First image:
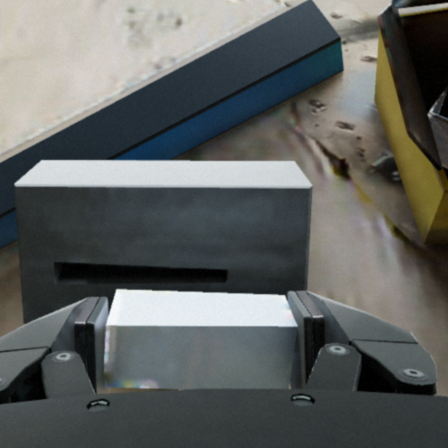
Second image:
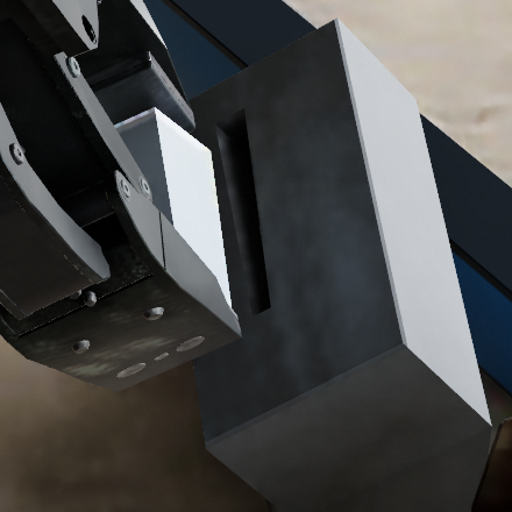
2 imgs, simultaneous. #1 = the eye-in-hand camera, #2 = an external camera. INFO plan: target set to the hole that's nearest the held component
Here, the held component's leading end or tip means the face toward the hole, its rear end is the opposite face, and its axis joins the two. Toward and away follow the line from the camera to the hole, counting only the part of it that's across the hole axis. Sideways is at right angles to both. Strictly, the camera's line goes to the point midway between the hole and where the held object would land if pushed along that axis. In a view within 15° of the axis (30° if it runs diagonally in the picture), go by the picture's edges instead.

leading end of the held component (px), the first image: (200,293)
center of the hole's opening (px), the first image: (140,272)
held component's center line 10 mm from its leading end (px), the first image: (199,310)
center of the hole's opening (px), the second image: (248,209)
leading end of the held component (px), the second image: (221,240)
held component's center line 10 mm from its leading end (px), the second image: (192,213)
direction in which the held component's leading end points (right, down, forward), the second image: [0.57, 0.52, 0.64]
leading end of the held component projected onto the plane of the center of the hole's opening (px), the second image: (261,276)
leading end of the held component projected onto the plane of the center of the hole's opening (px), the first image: (199,272)
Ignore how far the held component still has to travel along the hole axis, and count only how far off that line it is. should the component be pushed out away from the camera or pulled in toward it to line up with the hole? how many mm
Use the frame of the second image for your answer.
pushed out away from the camera, 16 mm
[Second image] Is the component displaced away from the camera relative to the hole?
No
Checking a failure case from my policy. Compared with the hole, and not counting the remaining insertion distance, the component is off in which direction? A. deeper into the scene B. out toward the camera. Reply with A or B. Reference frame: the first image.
B
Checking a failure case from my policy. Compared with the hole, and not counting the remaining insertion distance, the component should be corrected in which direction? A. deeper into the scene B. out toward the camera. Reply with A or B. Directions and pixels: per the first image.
A
